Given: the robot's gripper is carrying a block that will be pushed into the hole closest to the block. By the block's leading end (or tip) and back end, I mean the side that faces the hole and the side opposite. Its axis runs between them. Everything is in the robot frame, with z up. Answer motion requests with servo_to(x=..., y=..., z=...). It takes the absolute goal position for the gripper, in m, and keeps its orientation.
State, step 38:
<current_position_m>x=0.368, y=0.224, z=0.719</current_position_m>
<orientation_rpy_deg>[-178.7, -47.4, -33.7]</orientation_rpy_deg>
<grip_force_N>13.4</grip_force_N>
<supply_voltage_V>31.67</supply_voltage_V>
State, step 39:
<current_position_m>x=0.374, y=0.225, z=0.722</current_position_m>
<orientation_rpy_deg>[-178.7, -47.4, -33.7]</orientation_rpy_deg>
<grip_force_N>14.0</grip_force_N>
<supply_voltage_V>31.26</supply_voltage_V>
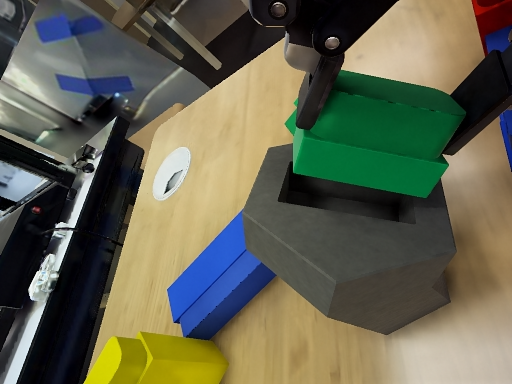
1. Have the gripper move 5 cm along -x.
servo_to(x=0.324, y=0.225, z=0.722)
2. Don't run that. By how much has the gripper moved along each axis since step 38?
x=0.006, y=0.001, z=0.003
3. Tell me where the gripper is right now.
x=0.374, y=0.225, z=0.722
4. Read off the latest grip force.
14.0 N
